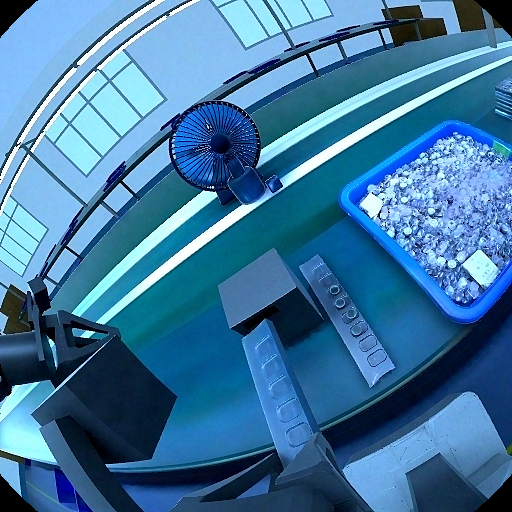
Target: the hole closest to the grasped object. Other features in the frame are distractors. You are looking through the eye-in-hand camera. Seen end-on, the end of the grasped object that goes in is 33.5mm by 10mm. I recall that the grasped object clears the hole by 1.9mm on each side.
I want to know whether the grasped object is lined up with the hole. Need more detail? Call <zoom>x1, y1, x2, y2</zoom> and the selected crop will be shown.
<zoom>180, 260, 390, 470</zoom>
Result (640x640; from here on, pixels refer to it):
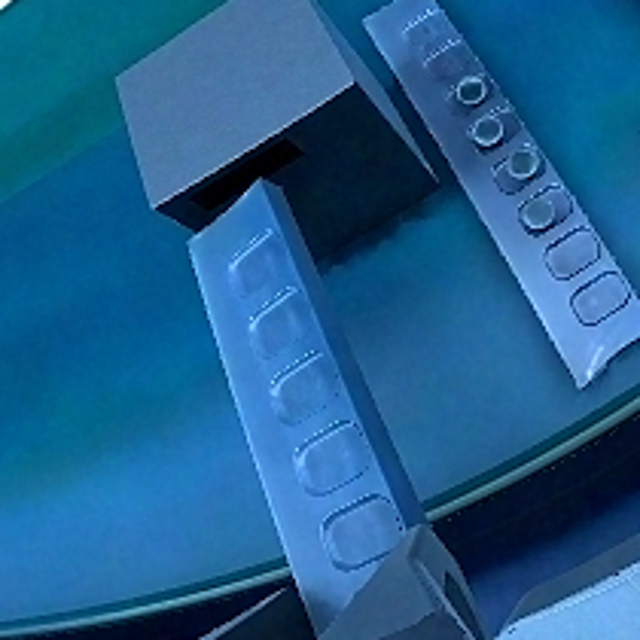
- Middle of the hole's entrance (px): (245, 176)
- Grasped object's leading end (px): (232, 214)
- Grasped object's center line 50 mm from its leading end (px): (283, 354)
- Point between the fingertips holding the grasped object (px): (365, 579)
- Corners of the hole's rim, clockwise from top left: (186, 198), (285, 137), (304, 153), (209, 211)
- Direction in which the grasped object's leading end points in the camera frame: [-0.26, -0.53, 0.80]
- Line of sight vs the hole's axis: 58.8°
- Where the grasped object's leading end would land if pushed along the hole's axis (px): (222, 185)
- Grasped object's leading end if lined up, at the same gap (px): (257, 204)
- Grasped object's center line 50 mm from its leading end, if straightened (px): (289, 361)
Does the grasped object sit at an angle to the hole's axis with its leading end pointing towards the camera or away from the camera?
Away
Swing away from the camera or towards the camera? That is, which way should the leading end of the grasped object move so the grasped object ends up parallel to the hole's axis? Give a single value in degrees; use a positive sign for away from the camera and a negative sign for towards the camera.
-7.9
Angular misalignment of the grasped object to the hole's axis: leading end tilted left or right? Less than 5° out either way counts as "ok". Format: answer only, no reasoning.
ok
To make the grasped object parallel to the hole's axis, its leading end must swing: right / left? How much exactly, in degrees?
Left, 0.6°
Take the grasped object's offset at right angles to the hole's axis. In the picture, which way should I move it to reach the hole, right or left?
right
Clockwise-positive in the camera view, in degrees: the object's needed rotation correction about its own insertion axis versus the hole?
13.0°
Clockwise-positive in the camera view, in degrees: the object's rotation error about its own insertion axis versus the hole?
-13.0°
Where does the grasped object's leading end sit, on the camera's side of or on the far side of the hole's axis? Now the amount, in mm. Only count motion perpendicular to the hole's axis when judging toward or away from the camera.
Far side, 0.3 mm
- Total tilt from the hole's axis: 8.0°
